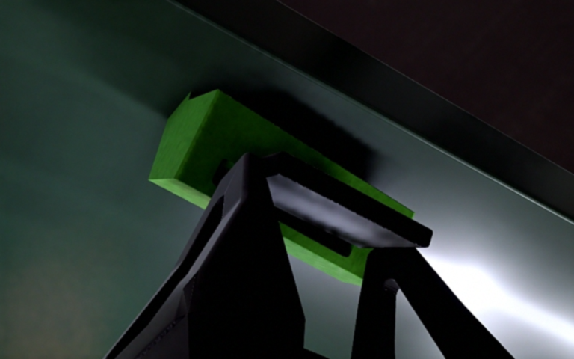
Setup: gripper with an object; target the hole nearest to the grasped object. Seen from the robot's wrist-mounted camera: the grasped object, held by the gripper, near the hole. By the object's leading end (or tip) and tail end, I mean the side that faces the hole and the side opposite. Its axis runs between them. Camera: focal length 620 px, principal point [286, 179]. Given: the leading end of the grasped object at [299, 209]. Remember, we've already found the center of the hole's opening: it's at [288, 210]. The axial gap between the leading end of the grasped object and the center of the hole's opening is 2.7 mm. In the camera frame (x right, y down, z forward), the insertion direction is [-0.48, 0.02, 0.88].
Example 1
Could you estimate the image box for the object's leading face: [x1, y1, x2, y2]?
[224, 165, 366, 249]

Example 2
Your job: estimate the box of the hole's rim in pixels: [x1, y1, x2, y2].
[210, 157, 358, 259]

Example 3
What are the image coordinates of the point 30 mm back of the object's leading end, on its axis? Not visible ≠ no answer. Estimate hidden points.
[352, 202]

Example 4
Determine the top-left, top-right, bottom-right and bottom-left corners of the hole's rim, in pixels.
[222, 157], [358, 234], [348, 259], [210, 183]

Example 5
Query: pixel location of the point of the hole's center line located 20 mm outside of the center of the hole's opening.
[323, 212]

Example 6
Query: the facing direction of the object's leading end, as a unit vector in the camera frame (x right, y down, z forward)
[-0.46, 0.10, 0.88]

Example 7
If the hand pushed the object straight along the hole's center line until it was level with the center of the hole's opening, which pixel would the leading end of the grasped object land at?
[294, 209]

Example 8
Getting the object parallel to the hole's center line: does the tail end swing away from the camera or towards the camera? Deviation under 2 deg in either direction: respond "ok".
ok

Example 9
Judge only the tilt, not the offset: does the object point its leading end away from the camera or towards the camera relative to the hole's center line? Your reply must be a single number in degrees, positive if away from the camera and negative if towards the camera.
1

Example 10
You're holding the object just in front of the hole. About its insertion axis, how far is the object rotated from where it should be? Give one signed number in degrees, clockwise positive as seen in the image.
-2°

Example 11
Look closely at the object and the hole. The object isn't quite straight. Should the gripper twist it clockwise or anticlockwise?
clockwise

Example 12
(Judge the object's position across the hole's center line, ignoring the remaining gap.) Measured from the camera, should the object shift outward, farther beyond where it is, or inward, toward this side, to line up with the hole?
Inward

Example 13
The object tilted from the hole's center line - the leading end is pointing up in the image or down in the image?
down

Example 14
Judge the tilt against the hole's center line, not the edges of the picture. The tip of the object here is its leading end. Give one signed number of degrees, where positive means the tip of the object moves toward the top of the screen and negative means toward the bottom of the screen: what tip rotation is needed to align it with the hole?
5
